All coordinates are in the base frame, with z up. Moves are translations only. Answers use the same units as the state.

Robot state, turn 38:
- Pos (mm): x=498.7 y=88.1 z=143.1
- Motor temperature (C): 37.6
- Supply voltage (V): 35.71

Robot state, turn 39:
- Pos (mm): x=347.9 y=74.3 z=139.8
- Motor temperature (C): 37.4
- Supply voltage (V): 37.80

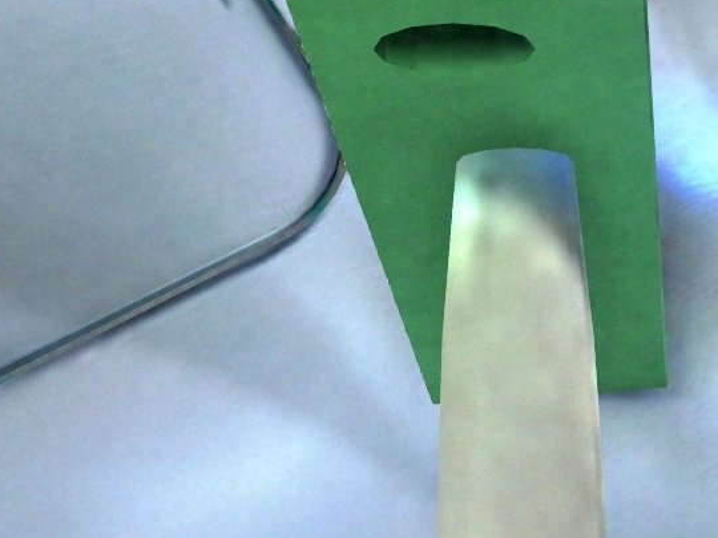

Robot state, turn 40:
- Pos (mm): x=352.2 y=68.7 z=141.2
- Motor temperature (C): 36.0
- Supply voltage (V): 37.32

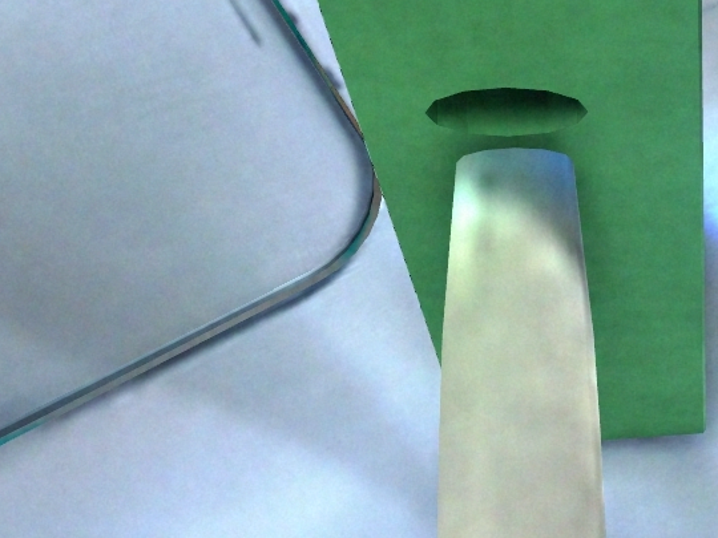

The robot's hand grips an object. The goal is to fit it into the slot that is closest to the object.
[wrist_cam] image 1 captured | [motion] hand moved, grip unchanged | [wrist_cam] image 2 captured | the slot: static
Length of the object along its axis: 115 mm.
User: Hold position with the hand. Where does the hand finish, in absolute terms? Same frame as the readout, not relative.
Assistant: x=352.2 y=68.7 z=141.2
